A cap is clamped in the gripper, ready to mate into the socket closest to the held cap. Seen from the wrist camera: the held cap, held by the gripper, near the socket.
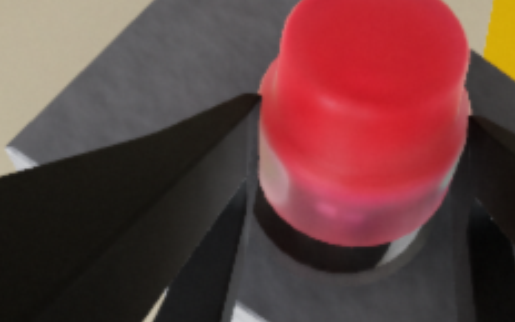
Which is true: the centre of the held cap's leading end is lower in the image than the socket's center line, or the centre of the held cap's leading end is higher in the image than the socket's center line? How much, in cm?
higher, 0.06 cm

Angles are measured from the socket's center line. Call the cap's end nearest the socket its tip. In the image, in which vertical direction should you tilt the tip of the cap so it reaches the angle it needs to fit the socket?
Up

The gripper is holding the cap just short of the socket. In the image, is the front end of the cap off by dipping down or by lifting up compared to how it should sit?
down

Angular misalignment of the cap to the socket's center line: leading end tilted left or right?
right

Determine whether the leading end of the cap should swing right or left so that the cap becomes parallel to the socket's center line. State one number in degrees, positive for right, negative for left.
-10
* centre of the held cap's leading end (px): x=355, y=159
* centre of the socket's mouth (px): x=342, y=176
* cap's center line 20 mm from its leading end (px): x=368, y=80
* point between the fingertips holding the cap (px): x=360, y=140
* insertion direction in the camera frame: [-0.30, 0.36, 0.88]
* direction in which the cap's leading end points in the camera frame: [-0.11, 0.62, 0.77]
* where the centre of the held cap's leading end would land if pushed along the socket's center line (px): x=343, y=172
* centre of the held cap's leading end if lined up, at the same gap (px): x=353, y=162
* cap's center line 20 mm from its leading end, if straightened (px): x=393, y=114
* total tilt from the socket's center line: 19°
